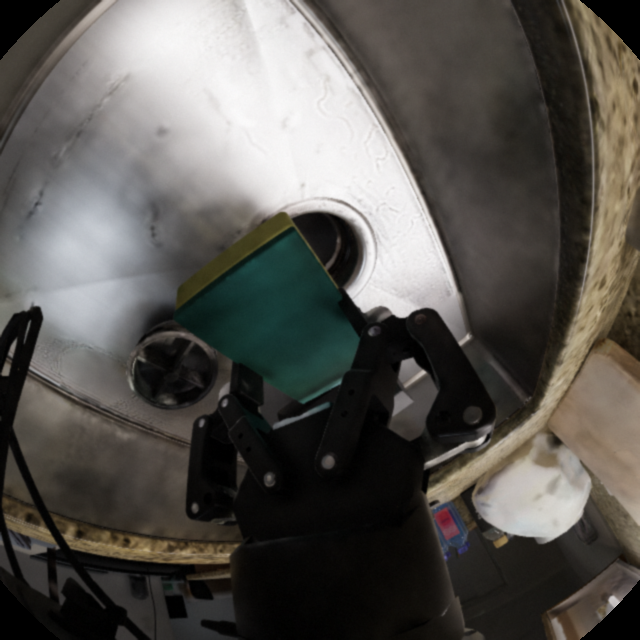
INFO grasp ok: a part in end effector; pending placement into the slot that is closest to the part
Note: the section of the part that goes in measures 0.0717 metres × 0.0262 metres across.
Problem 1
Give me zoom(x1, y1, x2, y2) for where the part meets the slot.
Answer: zoom(140, 170, 500, 530)
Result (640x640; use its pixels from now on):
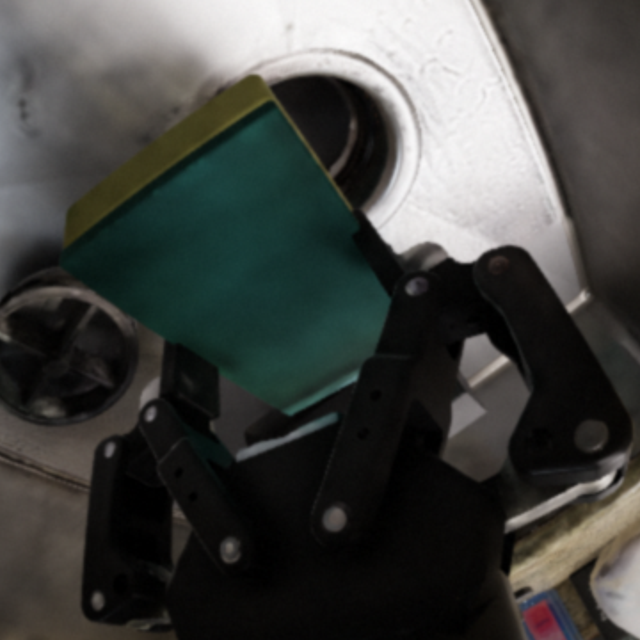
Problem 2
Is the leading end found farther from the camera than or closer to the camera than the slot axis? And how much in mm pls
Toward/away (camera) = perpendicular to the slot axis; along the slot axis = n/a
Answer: Closer, 9.2 mm
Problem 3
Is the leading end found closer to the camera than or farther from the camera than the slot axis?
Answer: Closer
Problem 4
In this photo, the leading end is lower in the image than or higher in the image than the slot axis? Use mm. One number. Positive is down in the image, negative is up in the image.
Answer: -32.2
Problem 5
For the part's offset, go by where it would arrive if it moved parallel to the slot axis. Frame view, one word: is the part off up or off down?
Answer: up
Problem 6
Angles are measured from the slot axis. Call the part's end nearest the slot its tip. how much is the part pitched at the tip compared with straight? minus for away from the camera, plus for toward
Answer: -6.6°
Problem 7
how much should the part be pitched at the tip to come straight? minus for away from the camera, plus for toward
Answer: +6.6°
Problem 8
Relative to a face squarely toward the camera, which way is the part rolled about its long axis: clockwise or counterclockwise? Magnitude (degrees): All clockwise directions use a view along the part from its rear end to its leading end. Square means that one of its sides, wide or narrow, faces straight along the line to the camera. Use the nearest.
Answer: Clockwise, 19.3°
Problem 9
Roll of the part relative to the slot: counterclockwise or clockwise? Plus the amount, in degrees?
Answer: Clockwise, 3.7°
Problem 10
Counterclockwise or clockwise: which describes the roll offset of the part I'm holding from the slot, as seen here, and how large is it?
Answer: Clockwise, 3.7°.
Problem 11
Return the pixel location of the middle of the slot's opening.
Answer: (306, 413)
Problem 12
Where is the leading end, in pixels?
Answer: (350, 356)
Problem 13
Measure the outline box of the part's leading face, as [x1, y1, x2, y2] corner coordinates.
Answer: [275, 293, 433, 417]
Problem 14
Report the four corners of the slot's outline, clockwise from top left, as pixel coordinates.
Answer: (242, 430), (358, 346), (381, 391), (256, 476)
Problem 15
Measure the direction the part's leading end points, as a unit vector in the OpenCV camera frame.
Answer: [0.45, 0.52, 0.73]
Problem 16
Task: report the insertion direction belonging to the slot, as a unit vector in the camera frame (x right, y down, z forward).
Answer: [0.56, 0.50, 0.66]
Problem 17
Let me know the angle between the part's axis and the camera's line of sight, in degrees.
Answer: 33.7°
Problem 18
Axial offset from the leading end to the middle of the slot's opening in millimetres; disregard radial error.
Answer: 6.4 mm
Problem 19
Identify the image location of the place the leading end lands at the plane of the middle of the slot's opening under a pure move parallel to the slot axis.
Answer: (357, 361)
